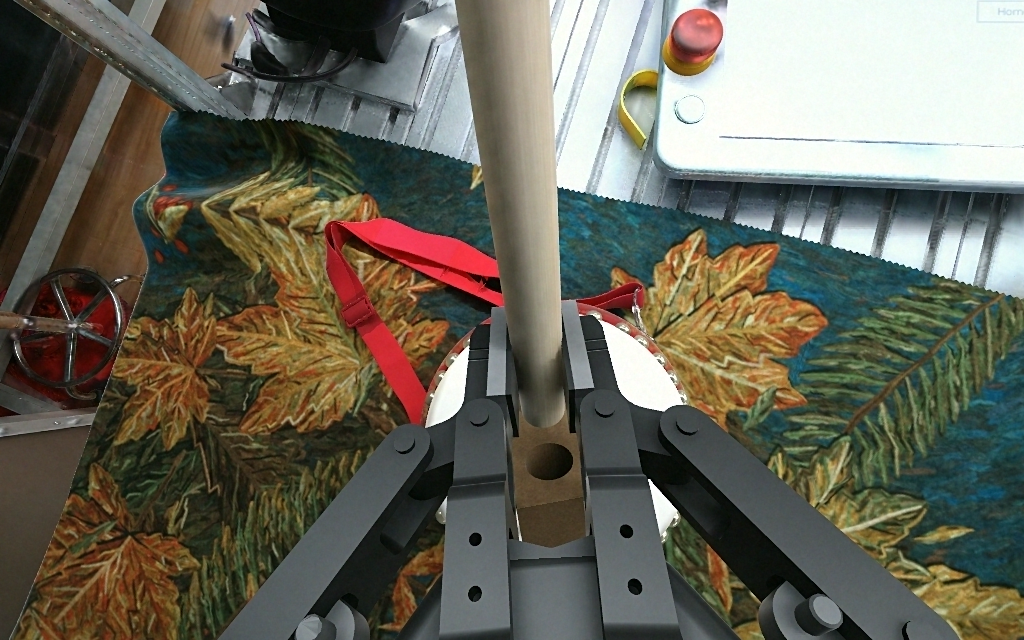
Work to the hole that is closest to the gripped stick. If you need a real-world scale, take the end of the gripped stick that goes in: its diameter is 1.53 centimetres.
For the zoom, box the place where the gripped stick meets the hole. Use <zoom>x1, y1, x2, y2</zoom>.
<zoom>410, 300, 660, 550</zoom>
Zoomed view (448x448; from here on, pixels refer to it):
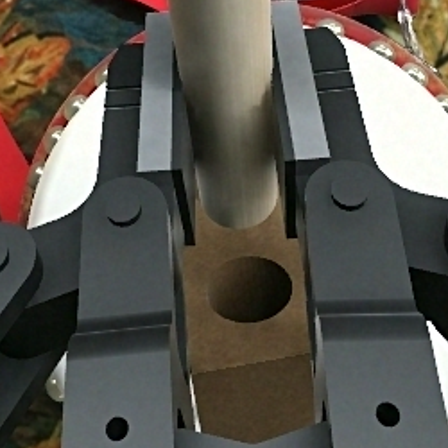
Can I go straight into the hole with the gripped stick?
Not yet. Swing the gripped stick's back end 14 deg further from the camera, pivoting on its leading end. Then push it straight in.
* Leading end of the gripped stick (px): [238, 200]
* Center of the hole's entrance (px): [248, 288]
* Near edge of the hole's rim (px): [252, 322]
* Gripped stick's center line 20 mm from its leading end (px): [232, 132]
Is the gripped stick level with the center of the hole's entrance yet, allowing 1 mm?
No
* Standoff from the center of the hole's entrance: 25 mm
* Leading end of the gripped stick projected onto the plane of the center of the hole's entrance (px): [249, 290]
